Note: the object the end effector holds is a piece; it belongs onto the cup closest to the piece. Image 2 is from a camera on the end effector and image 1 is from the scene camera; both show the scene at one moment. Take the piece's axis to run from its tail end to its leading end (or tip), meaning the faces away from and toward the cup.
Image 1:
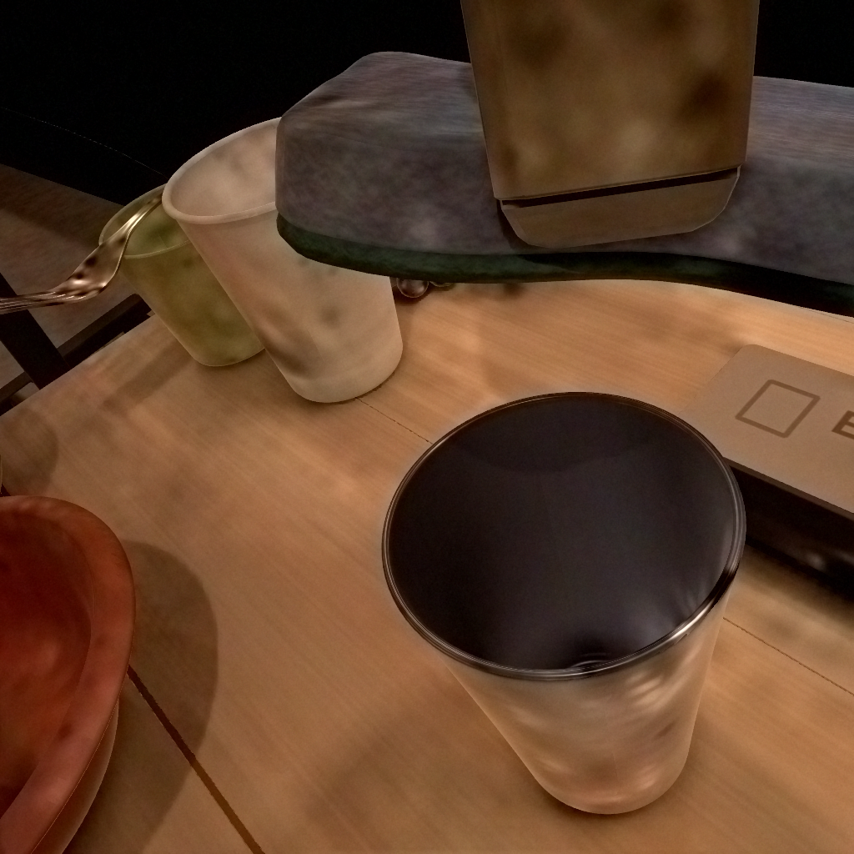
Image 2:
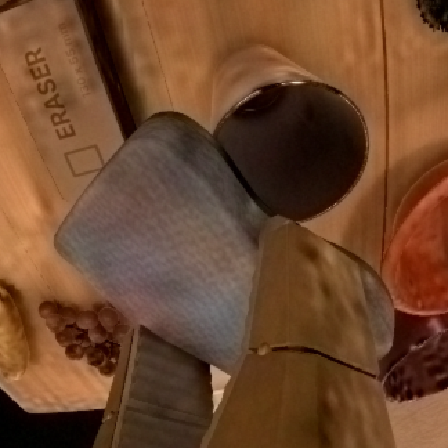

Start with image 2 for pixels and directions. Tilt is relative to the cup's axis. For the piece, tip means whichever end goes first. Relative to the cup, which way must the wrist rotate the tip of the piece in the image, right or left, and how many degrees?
Left, 17.8 degrees
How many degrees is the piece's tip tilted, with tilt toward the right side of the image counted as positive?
17.8°
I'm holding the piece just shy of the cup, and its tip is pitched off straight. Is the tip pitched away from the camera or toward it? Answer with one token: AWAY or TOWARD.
AWAY
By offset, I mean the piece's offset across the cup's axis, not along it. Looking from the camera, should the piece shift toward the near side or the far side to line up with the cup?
Near side
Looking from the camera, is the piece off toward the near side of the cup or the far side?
Far side
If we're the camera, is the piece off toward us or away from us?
away from us
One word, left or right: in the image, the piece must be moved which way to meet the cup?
right
